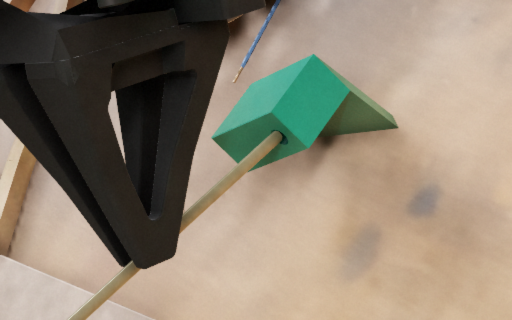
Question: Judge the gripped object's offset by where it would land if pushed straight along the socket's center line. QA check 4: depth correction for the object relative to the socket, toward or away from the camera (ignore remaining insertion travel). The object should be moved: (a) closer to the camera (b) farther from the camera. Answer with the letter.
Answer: b

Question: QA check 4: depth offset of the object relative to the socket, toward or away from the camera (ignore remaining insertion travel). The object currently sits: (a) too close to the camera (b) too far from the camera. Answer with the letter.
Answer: a

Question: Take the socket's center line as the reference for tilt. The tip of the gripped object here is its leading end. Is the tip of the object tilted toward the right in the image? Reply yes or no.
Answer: yes

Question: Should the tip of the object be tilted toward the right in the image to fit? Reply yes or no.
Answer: no

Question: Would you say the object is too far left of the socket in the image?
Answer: Yes

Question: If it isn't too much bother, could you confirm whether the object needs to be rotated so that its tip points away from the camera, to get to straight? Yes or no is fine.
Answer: No

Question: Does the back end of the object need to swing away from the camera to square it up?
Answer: Yes

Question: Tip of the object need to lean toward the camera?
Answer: Yes
